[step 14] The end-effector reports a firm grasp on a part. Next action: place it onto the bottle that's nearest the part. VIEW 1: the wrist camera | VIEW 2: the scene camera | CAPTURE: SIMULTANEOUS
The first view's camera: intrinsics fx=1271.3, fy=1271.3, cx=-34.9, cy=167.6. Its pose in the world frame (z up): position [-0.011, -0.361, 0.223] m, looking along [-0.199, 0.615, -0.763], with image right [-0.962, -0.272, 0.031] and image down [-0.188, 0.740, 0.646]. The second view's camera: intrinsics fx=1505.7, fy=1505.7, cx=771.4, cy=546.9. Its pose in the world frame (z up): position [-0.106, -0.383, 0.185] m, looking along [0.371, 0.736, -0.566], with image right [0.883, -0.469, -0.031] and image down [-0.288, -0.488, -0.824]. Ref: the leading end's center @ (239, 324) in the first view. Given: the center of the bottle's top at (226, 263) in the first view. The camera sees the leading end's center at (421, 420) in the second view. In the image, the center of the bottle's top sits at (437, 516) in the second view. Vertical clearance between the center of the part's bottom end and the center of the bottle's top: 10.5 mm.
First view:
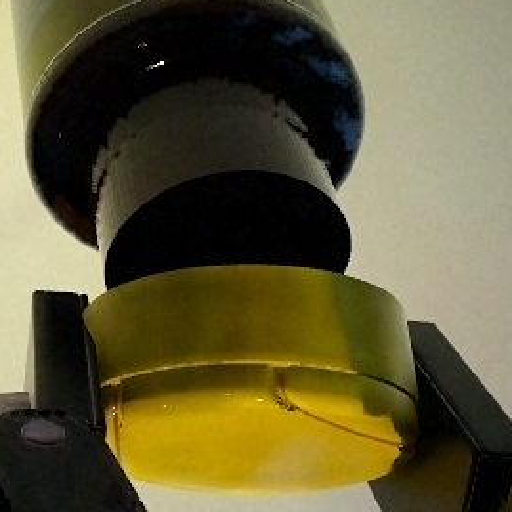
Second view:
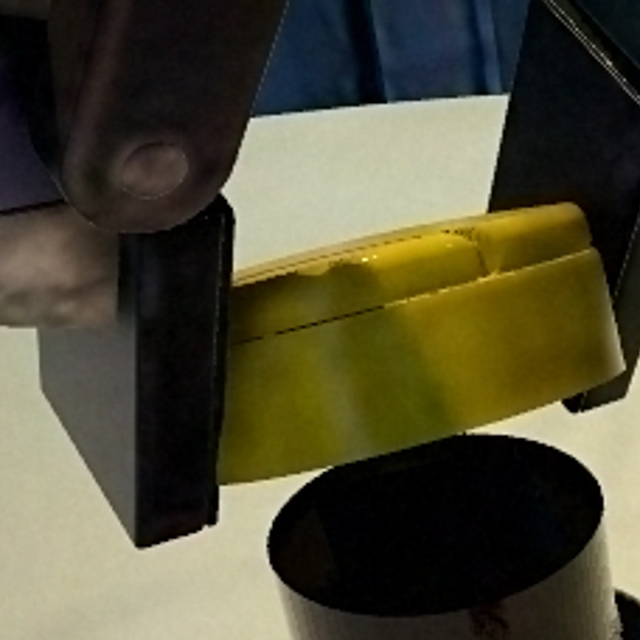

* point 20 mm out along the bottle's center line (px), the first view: (258, 382)
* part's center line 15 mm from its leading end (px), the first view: (245, 443)
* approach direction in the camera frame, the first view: [-0.03, -0.65, 0.76]
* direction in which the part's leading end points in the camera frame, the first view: [0.06, -0.89, 0.45]
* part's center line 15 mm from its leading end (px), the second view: (372, 262)
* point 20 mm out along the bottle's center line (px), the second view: (402, 330)
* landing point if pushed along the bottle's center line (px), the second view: (438, 514)
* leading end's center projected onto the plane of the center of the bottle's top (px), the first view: (224, 265)

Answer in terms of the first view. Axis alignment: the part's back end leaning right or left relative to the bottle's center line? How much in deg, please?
left, 12°

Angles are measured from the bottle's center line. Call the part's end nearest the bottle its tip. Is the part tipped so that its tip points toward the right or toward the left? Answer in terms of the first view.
Its tip points toward the right.

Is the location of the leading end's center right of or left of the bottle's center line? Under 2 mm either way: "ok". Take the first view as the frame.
ok

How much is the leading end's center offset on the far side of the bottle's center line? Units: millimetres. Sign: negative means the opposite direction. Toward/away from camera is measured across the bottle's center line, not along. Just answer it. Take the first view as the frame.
0

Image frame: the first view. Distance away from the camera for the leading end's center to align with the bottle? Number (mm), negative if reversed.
0

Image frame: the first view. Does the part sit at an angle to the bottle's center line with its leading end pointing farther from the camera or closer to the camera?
closer

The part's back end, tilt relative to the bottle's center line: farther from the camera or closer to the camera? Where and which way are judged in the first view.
farther
